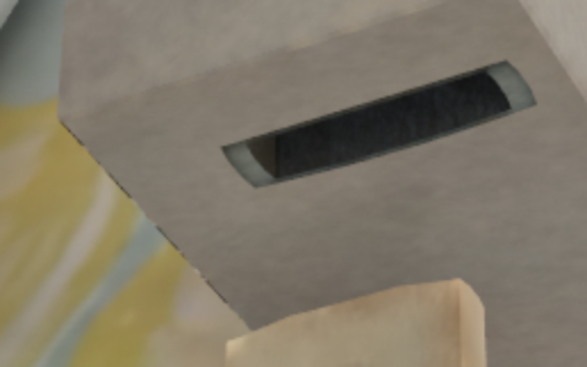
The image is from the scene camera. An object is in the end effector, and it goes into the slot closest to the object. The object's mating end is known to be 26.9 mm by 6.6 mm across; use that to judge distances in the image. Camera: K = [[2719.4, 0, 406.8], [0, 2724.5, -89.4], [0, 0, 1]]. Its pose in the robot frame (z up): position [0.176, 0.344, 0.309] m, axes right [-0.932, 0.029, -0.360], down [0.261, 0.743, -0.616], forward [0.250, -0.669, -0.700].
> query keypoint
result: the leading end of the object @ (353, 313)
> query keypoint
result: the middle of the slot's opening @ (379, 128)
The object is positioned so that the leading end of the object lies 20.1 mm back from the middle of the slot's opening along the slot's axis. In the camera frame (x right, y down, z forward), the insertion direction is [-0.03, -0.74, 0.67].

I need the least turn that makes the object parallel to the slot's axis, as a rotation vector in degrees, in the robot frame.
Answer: [-2, 0, 1]
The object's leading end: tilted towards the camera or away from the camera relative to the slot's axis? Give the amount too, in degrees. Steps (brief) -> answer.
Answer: If it were straight, the object would be seen about 56° from end-on
It's seen about 55° from end-on
Its rear end leans 56 - 55 = 1° towards the camera, so its leading end points away from the camera
So: Away, 1°
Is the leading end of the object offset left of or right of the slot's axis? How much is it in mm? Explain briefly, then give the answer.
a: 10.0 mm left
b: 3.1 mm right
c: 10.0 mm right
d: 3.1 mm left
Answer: Leading end at (353, 313), slot at (379, 128)
Gap along the axis ≈ 20.1 mm
Pushed straight in, it lands at (350, 151)
Its miss has a component of 29.9 px left
Scale that way ≈ 9.59 px/mm
Offset = 29.9 / 9.59 = 3.1 mm
So: d
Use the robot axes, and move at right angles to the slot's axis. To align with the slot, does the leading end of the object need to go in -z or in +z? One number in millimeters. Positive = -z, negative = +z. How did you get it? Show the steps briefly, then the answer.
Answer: Move right ≈ 3.1 mm, along [-0.93, 0.00, -0.36]
Move away from the camera ≈ -3.9 mm, along [0.36, 0.00, -0.93]
z: 3.1 × -0.36 + -3.9 × -0.93 = 2.5 mm
So: -2.5
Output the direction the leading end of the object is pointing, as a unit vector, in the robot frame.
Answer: [-0.02, -1.00, -0.04]
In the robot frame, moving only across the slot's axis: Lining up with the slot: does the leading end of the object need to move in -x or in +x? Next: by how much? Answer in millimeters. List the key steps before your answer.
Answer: Move right ≈ 3.1 mm, along [-0.93, 0.00, -0.36]
Move away from the camera ≈ -3.9 mm, along [0.36, 0.00, -0.93]
x: 3.1 × -0.93 + -3.9 × 0.36 = -4.3 mm
So: -x, 4.3 mm
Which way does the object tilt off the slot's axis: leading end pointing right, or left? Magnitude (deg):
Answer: Right, 2°
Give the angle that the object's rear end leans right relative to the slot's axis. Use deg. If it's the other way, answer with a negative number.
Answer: -2
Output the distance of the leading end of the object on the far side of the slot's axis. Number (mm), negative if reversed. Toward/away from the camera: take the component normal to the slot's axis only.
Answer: 3.9
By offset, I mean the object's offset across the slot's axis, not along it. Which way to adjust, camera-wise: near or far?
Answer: Near.
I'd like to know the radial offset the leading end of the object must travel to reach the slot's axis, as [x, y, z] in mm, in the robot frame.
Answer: [-4.3, 0.0, 2.6]
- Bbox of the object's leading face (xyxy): [236, 269, 472, 354]
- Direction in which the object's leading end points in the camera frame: [0.00, -0.72, 0.69]
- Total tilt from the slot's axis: 2°
